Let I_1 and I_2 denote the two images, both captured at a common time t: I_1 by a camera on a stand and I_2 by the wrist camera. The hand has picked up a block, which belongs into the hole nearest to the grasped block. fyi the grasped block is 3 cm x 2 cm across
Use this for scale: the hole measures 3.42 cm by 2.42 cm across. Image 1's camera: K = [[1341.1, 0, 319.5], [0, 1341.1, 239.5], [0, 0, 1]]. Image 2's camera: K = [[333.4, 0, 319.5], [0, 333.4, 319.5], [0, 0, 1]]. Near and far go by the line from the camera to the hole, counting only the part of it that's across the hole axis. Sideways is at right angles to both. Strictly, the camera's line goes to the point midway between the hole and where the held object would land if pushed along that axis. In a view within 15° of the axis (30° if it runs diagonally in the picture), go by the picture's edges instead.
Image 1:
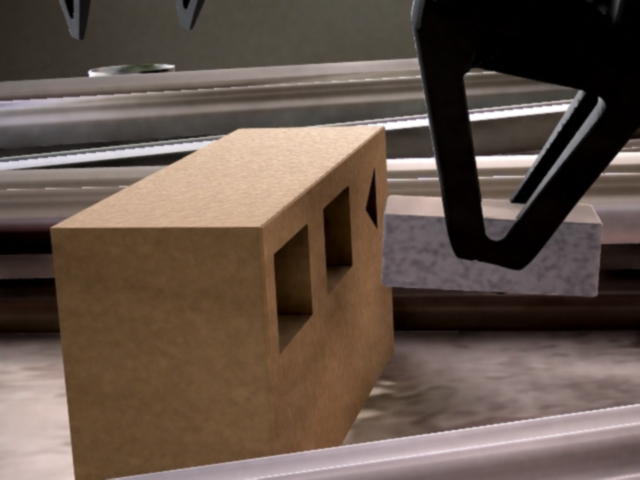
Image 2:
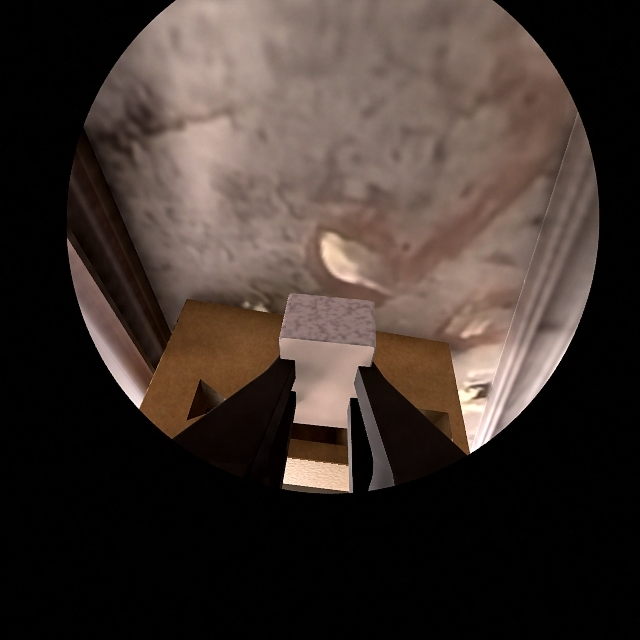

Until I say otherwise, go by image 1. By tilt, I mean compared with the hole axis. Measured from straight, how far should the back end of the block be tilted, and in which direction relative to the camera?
8°, toward the camera
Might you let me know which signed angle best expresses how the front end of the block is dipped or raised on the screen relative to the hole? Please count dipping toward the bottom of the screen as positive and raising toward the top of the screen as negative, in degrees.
-3°
